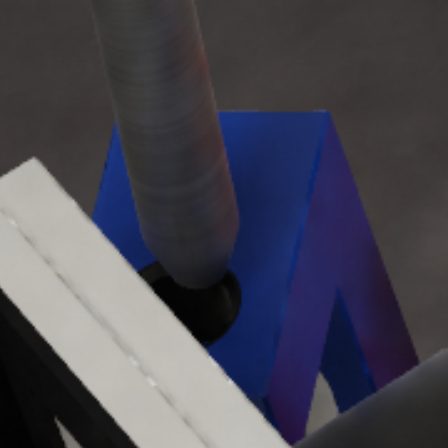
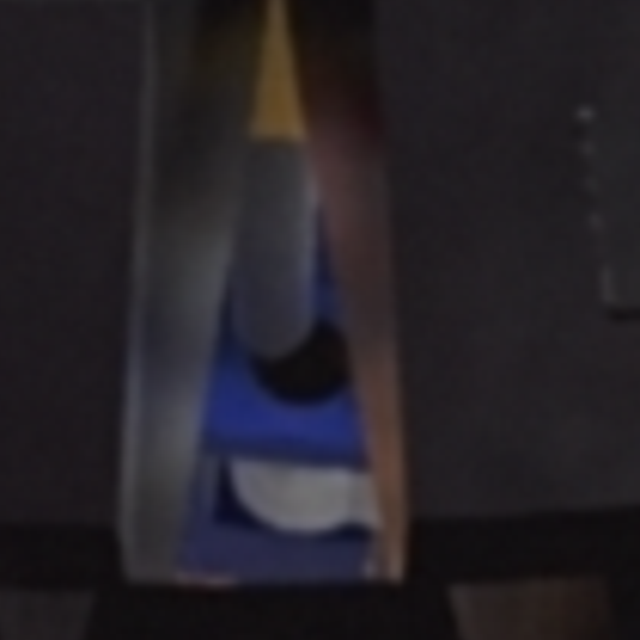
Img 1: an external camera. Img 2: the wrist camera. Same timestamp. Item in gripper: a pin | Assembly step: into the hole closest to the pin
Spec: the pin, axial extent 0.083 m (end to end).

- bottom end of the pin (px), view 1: x=199, y=268
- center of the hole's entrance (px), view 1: x=176, y=307
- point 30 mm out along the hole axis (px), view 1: x=74, y=35
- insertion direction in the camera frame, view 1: [0.17, 0.59, 0.79]
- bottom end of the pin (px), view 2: x=272, y=341
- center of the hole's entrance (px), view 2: x=302, y=360
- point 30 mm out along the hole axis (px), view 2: x=297, y=249
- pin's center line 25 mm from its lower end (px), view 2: x=270, y=220
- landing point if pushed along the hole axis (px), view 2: x=273, y=343
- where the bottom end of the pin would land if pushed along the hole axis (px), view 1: x=202, y=276
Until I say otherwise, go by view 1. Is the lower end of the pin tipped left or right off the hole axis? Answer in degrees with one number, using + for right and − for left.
-5.1
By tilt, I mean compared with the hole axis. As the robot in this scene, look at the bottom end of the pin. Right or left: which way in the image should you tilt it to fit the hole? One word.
right
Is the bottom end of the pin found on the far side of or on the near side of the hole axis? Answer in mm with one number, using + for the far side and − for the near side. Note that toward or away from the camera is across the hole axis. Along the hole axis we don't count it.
+1.9
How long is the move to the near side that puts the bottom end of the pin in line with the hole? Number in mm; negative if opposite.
+1.9
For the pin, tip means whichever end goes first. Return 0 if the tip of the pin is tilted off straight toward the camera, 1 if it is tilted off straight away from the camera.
1
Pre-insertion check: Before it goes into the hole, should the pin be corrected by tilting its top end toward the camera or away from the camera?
Its top end should be tilted 2.8° away from the camera.
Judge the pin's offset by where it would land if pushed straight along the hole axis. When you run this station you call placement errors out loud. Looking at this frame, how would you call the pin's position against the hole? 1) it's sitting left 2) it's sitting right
2
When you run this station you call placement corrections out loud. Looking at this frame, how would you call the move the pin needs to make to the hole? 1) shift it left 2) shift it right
1
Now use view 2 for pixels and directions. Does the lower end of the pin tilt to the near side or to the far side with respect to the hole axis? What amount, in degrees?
near side, 5.7°
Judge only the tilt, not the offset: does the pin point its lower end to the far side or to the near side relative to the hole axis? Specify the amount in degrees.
near side, 5.7°
